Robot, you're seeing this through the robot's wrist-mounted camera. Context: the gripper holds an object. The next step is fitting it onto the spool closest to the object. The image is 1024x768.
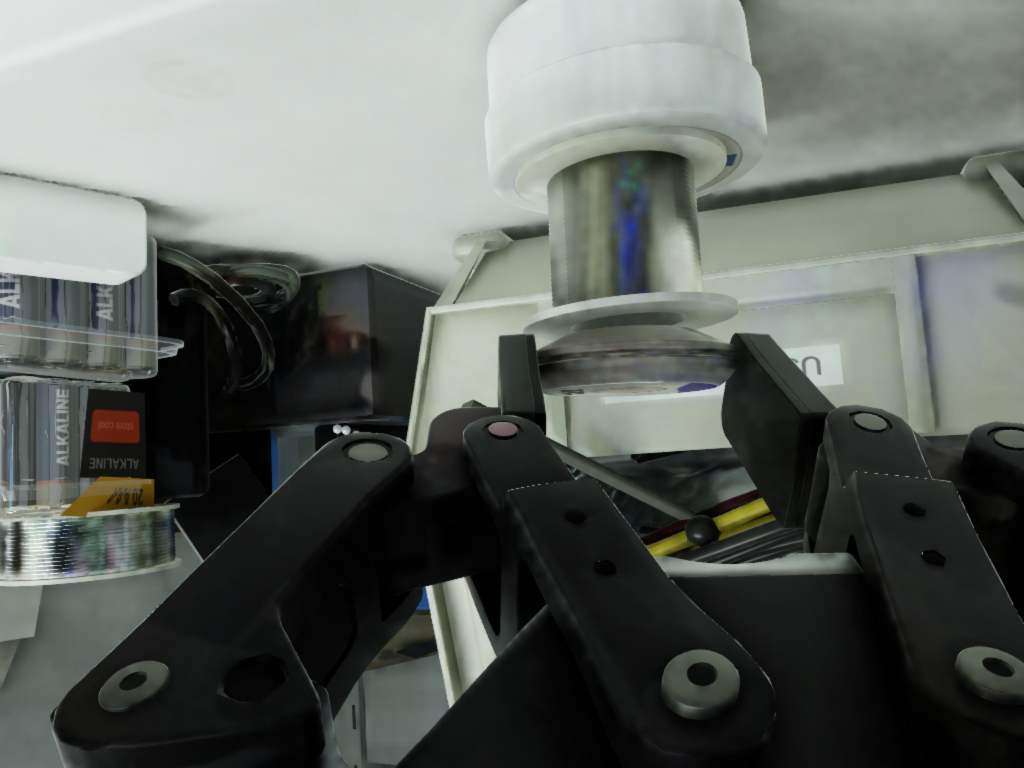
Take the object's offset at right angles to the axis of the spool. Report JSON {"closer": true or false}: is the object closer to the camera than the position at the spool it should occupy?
{"closer": false}
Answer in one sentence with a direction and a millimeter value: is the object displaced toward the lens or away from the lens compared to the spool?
It is displaced 3.0 mm away from the lens.
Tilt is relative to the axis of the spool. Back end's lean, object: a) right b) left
b
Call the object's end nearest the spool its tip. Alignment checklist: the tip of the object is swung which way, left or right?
right
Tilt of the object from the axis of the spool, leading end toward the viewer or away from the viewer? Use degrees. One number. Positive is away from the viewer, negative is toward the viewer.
-1
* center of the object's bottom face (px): (628, 335)
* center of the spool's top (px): (627, 324)
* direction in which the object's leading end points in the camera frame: [-0.03, -1.00, 0.09]
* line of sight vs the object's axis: 82 degrees
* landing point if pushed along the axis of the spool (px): (628, 327)
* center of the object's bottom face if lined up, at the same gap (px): (628, 333)
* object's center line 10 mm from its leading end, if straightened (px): (632, 383)
